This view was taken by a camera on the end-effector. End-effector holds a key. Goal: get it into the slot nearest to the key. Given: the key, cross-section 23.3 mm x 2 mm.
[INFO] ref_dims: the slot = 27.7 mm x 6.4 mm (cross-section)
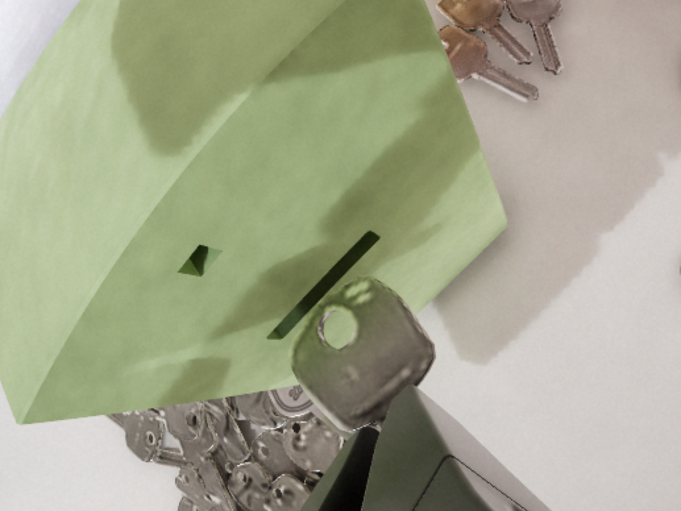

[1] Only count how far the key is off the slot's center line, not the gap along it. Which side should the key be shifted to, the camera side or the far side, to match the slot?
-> The far side, 3.8 mm.

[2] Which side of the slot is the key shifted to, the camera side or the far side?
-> The camera side, 3.8 mm.

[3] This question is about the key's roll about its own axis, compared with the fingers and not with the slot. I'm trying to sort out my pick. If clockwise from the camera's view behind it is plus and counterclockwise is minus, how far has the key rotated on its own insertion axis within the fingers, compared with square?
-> 2°

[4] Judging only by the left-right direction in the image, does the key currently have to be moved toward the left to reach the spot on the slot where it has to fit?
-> No
